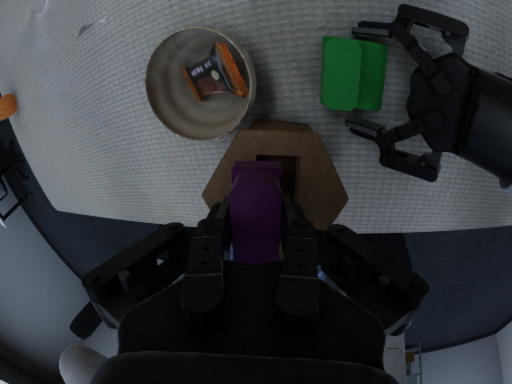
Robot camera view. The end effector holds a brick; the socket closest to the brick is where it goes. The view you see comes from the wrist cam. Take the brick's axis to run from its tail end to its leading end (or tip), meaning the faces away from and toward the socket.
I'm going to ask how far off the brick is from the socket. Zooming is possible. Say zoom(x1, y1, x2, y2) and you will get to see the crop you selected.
zoom(200, 110, 360, 270)
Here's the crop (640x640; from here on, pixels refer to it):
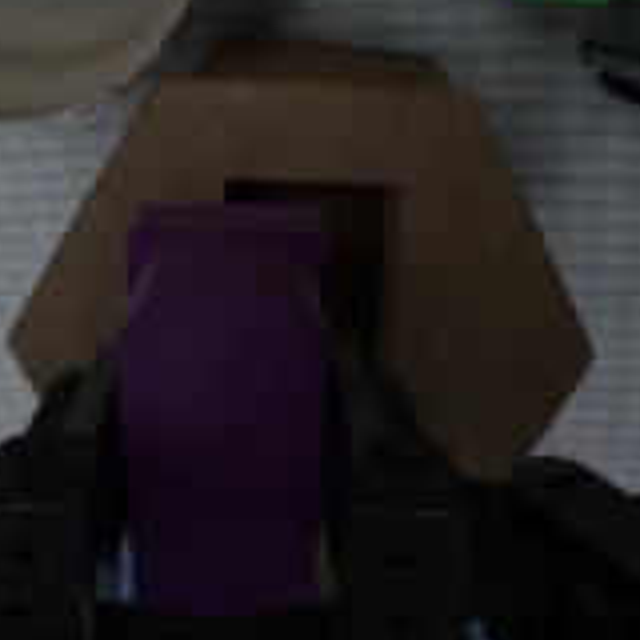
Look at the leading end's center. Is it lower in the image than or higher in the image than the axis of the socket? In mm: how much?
0.0 mm
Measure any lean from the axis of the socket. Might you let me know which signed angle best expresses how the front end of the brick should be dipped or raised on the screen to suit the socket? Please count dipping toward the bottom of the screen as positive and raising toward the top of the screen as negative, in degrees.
+12°
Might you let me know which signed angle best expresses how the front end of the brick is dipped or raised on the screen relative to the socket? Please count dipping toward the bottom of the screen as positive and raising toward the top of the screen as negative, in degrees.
-12°
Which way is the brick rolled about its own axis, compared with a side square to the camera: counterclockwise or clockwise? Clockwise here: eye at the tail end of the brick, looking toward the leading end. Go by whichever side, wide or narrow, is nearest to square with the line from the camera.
counterclockwise
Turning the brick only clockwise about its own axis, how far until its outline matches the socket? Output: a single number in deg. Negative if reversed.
1
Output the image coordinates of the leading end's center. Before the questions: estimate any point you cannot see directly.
[229, 370]
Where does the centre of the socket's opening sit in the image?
[306, 350]
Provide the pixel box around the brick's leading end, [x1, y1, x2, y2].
[138, 202, 321, 513]
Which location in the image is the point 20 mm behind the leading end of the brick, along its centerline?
[226, 424]
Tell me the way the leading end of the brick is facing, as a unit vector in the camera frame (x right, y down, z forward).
[0.03, -0.39, 0.92]
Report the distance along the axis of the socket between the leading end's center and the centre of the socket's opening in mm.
Hard to tell when looking along the axis: probably 9 to 28 mm. A look from the side would help.
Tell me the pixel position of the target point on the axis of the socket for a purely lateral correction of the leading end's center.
[312, 371]
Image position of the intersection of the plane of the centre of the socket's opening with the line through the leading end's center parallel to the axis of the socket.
[231, 350]
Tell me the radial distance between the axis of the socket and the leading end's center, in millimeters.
15.0
